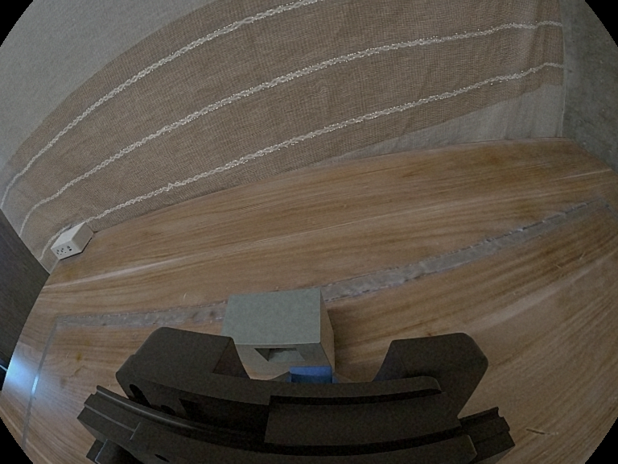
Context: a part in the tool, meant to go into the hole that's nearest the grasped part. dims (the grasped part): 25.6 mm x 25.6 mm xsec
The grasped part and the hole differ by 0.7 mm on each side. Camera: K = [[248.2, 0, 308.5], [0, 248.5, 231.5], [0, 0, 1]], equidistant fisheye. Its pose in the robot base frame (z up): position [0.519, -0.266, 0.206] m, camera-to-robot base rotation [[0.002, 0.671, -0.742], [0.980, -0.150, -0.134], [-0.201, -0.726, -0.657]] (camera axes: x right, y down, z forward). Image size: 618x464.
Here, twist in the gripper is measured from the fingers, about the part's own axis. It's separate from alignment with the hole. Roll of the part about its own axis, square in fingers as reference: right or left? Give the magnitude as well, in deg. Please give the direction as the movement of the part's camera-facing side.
Left, 10°

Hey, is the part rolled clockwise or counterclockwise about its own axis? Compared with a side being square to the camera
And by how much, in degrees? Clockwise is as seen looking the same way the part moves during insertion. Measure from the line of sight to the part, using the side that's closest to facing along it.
Counterclockwise, 9°

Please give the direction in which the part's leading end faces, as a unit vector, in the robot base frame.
[-1.00, 0.04, 0.03]

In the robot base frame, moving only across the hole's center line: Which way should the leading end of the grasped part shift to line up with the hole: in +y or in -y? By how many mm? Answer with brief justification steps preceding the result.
Move right ≈ -22.0 mm, along [0.02, 0.97, -0.25]
Move away from the camera ≈ -2.3 mm, along [-0.01, -0.25, -0.97]
y: -22.0 × 0.97 + -2.3 × -0.25 = -20.8 mm
=> -y, 20.8 mm

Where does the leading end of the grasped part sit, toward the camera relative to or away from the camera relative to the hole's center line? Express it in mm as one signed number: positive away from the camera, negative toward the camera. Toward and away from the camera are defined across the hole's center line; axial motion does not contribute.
2.3

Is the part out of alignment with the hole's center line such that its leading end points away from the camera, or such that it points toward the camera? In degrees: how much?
Toward, 2°

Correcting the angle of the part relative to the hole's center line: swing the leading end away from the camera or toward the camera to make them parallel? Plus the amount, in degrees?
Away, 2°

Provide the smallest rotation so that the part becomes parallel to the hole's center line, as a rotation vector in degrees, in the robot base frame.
[0, -2, 1]

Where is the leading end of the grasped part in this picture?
(313, 370)

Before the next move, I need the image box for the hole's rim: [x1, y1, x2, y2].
[253, 347, 305, 361]

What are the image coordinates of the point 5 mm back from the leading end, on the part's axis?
(313, 378)

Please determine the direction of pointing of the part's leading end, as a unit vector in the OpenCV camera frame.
[0.03, -0.70, 0.72]

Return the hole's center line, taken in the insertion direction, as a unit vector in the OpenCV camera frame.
[0.02, -0.67, 0.74]

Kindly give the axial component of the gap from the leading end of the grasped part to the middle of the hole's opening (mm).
9.3 mm

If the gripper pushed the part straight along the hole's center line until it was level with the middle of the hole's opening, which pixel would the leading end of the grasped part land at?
(313, 358)

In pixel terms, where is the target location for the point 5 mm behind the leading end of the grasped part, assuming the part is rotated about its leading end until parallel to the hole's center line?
(313, 378)

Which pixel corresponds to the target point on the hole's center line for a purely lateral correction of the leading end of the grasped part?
(279, 368)

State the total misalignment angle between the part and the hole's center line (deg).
2°
